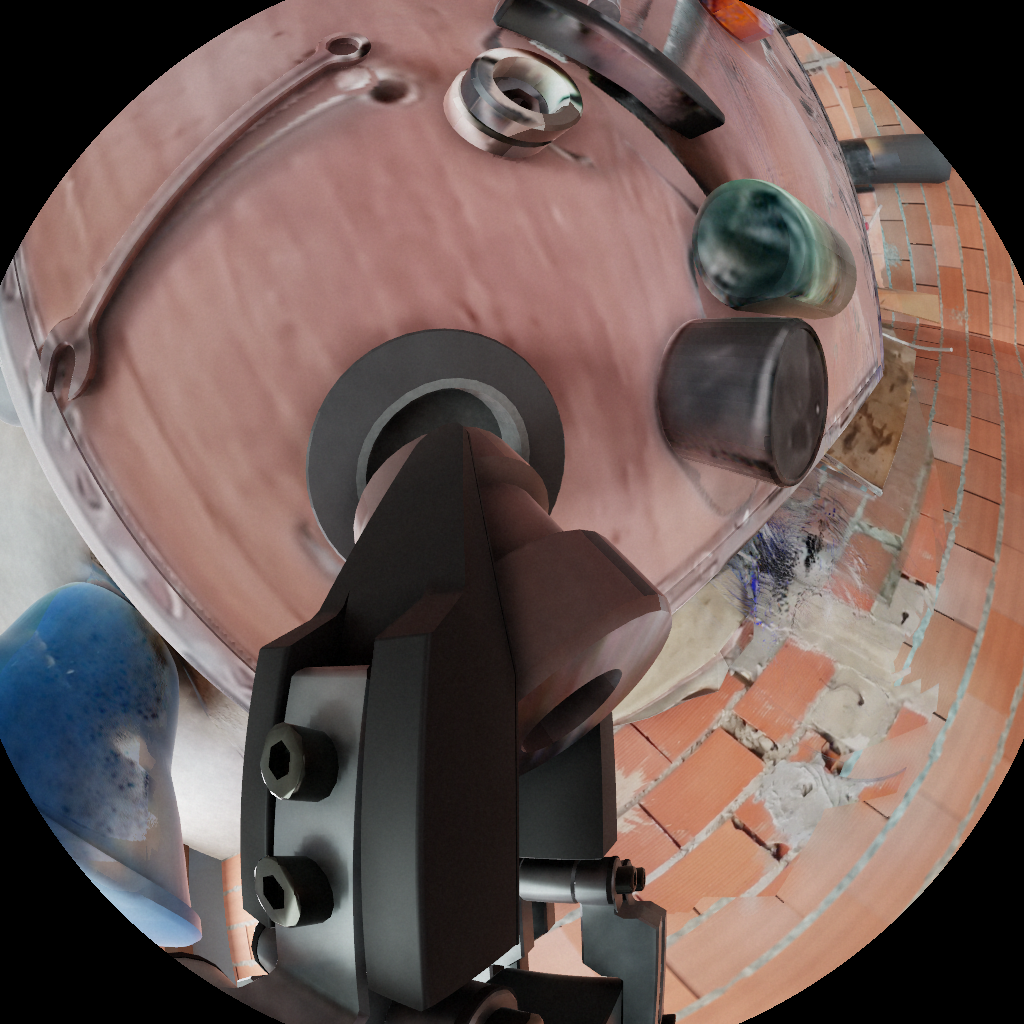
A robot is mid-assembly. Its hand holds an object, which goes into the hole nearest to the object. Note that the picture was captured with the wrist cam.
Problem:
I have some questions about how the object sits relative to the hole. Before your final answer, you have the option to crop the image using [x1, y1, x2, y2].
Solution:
[270, 260, 750, 740]
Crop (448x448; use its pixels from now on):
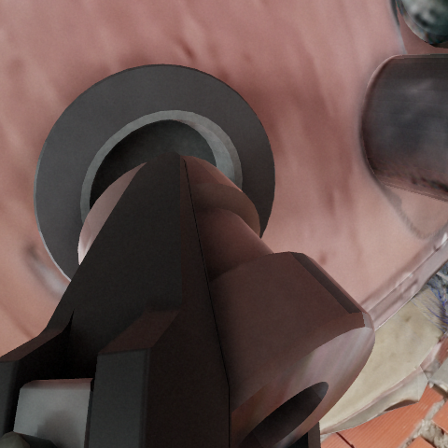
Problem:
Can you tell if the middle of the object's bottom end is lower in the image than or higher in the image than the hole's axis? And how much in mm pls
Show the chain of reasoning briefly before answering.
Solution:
Leading end at [157, 231], hole at [166, 196]
Gap along the axis ≈ 10.8 mm
Pushed straight in, it lands at [144, 218]
Its miss has a component of 18.7 px down in the image
Scale that way ≈ 4.19 px/mm
Offset = 18.7 / 4.19 = 4.5 mm
Answer: lower, 4.5 mm
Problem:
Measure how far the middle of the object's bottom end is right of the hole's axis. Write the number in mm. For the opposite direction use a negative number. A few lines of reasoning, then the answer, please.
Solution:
Leading end at [157, 231], hole at [166, 196]
Gap along the axis ≈ 10.8 mm
Pushed straight in, it lands at [144, 218]
Its miss has a component of 22.9 px left
Scale that way ≈ 4.19 px/mm
Offset = 22.9 / 4.19 = 5.5 mm
Answer: -5.5
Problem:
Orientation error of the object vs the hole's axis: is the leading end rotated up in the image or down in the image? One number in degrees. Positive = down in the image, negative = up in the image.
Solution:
-15
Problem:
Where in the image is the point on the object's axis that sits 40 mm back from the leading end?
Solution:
[284, 381]
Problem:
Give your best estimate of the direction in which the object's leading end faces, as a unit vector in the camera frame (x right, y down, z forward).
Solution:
[-0.54, -0.51, 0.67]
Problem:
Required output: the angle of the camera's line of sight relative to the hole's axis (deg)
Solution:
21°
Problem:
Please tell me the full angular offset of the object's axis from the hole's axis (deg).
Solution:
17°
